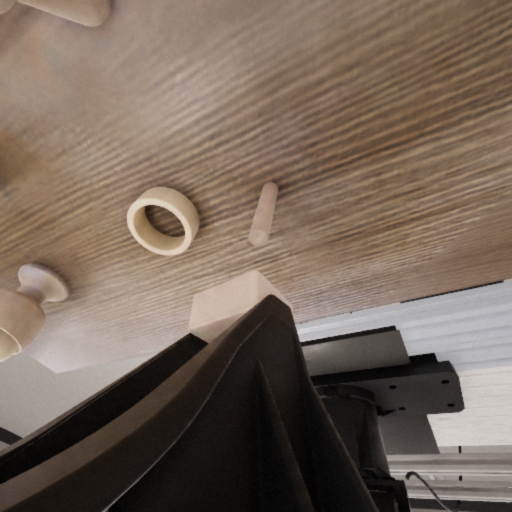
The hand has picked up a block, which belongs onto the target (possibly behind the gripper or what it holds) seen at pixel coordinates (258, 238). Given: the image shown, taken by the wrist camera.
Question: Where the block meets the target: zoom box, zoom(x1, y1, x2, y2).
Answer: zoom(150, 230, 310, 390)
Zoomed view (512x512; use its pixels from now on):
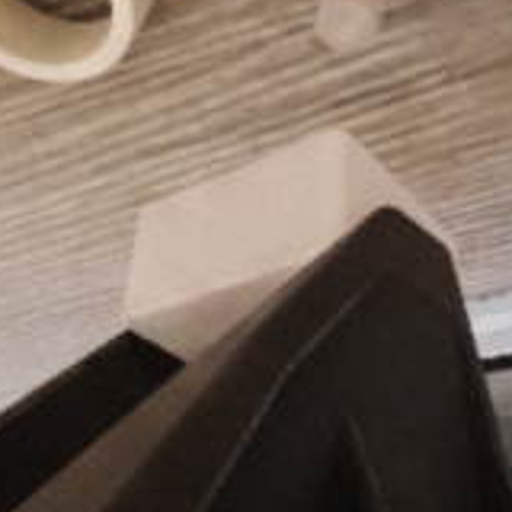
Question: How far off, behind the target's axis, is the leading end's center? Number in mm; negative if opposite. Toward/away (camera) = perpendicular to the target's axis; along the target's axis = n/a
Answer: +15.4
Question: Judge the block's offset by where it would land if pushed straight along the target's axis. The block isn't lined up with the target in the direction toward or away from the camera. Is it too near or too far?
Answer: Too far
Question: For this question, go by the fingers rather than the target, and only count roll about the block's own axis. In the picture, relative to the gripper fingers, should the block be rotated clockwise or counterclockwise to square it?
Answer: It should be rotated counterclockwise.
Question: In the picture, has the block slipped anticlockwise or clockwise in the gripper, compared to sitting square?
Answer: clockwise
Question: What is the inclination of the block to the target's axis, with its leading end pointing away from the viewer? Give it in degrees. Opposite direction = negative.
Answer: -8
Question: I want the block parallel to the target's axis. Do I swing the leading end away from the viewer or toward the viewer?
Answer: Away
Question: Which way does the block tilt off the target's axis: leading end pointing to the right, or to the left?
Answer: Left
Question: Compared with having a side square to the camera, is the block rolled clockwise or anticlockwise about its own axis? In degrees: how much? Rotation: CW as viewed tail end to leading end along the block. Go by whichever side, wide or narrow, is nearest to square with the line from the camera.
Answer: 35° anticlockwise
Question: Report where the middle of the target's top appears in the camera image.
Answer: [346, 27]
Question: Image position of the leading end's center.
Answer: [302, 226]
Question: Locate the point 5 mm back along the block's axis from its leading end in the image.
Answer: [301, 260]
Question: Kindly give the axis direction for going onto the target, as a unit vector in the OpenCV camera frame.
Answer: [0.15, -0.61, 0.78]
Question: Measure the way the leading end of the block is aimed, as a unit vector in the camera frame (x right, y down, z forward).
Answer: [0.01, -0.74, 0.67]
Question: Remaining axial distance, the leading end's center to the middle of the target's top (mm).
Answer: 22.6 mm
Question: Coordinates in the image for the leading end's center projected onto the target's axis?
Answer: [319, 138]
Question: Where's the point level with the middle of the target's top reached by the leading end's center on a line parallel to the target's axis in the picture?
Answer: [330, 111]
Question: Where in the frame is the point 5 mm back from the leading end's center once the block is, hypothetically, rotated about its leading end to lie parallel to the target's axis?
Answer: [295, 256]
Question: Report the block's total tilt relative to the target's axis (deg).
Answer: 12
